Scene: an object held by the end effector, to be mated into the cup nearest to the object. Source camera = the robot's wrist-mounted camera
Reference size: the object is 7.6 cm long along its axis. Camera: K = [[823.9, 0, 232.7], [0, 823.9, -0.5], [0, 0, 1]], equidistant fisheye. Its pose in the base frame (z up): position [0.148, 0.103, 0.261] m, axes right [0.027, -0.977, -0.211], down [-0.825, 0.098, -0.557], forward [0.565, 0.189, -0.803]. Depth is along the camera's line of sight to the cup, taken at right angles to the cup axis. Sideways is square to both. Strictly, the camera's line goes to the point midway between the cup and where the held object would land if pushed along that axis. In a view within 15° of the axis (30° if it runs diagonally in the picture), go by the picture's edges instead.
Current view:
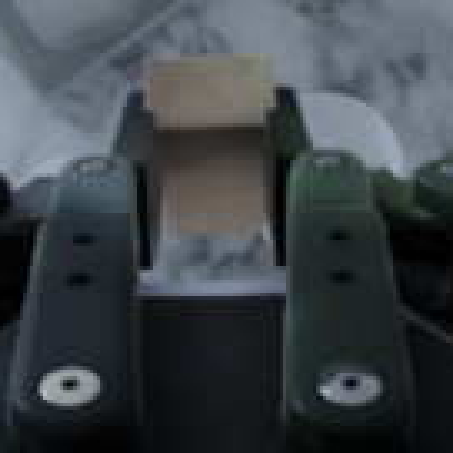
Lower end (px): (217, 209)
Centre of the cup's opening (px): (318, 166)
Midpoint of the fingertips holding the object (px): (213, 135)
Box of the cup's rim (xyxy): [240, 96, 397, 242]
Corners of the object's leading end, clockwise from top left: (171, 184), (261, 180), (265, 233), (172, 238)
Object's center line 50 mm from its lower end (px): (213, 141)
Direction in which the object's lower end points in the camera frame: [0.00, 0.52, 0.85]
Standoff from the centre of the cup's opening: 0.68 cm
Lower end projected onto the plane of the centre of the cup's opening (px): (223, 217)
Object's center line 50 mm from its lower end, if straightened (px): (165, 132)
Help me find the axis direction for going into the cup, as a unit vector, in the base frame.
[0.00, 0.00, -1.00]
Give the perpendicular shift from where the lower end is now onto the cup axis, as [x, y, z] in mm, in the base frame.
[13.8, -26.9, 0.0]
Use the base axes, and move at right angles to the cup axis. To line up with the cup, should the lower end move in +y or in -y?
-y
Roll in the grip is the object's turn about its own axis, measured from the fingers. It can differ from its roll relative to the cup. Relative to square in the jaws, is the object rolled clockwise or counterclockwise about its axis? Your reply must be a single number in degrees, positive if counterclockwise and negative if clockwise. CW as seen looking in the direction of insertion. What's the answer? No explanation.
2
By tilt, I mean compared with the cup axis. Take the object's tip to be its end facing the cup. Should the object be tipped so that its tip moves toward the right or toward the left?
Its tip should move toward the right.
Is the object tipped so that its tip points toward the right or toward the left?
Its tip points toward the left.
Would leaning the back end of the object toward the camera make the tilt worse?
Yes
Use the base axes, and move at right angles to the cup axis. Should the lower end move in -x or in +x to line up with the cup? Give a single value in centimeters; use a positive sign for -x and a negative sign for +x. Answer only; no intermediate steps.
-1.38
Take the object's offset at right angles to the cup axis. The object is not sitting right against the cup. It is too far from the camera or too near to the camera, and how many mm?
Too near to the camera, by 1.6 mm.
